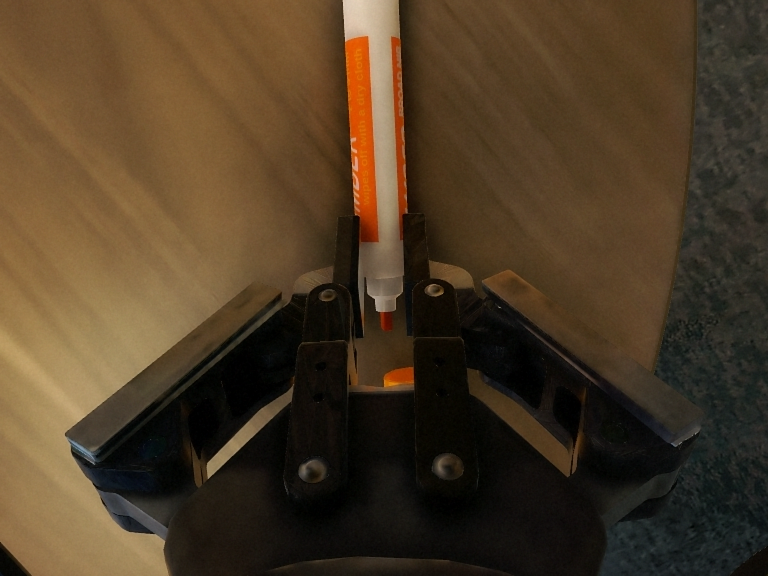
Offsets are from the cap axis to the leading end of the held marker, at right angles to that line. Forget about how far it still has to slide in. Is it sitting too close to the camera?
No
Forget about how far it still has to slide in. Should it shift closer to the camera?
Yes
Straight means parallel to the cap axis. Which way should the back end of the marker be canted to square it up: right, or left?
It should be canted left.
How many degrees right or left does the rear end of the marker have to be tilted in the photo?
5° left.
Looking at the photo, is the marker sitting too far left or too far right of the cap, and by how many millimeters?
Too far left, 4.5 mm
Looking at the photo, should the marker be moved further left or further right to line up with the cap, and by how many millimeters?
Further right, 4.5 mm
